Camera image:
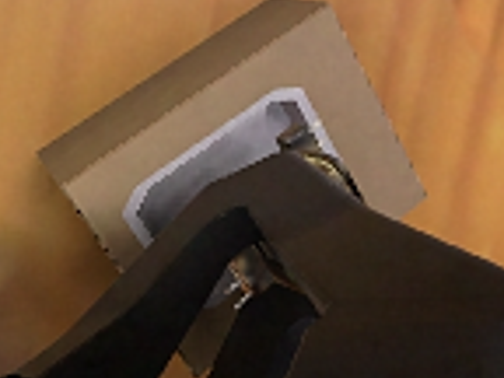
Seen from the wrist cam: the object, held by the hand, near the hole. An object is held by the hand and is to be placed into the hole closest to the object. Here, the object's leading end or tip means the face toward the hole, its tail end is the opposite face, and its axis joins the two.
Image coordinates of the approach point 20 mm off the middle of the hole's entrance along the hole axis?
(299, 237)
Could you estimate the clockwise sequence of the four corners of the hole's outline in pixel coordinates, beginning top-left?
(129, 202), (289, 89), (348, 195), (200, 308)
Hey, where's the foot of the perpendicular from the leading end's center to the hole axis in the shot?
(280, 224)
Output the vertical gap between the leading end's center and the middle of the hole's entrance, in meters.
0.0138
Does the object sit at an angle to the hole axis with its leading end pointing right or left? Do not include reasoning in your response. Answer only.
Left
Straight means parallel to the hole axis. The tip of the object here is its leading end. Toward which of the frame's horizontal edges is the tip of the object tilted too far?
Toward the bottom edge
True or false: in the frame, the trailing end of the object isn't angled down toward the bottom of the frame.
True
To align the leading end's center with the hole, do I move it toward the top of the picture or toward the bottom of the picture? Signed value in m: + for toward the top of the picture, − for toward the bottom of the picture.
-0.0023
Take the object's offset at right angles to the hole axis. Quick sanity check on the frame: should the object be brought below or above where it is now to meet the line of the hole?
Below
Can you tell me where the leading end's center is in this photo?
(271, 210)
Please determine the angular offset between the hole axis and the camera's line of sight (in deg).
27.6
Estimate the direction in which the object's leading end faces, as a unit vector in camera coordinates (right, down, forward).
[-0.54, -0.07, 0.84]
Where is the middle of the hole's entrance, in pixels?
(245, 198)
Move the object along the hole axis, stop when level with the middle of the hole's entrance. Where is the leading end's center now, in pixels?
(236, 186)
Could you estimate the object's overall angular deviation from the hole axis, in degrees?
9.7
